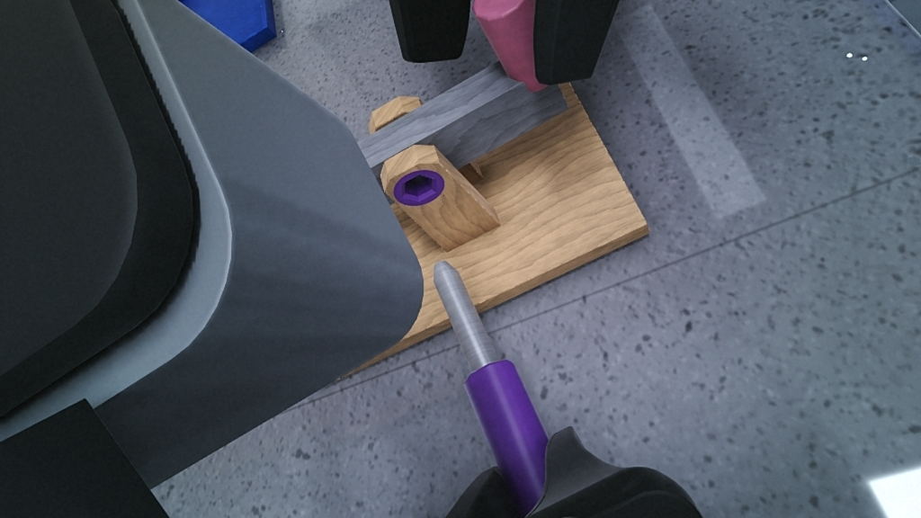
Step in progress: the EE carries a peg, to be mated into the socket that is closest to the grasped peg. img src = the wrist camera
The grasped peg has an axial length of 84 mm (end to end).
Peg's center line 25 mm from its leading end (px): (472, 336)
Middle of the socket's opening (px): (419, 188)
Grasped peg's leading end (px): (440, 263)
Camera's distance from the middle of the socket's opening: 19.9 cm
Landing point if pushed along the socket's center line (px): (418, 188)
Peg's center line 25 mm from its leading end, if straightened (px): (461, 336)
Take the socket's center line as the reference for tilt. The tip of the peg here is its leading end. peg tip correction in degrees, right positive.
7
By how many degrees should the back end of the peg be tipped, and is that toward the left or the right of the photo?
7°, toward the left.
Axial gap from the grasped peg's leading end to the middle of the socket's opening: 31 mm
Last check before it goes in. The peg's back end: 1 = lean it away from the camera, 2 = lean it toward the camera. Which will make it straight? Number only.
2
